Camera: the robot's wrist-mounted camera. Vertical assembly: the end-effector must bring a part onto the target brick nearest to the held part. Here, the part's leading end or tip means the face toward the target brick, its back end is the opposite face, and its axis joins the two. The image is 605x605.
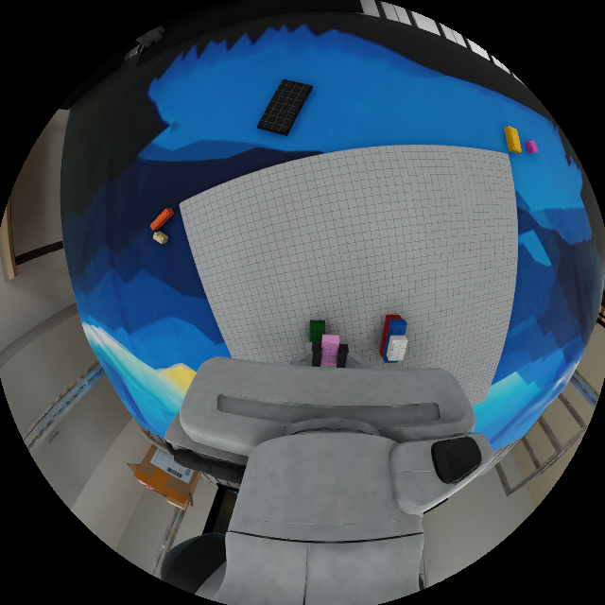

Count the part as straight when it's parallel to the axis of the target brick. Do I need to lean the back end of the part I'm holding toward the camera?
Yes.
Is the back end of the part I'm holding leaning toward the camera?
No.
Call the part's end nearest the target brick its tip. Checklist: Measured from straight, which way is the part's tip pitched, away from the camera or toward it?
The tip is pitched 8° toward the camera.
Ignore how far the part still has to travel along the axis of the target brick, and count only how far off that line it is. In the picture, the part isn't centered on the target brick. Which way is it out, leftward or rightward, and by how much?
Rightward, 12.5 mm
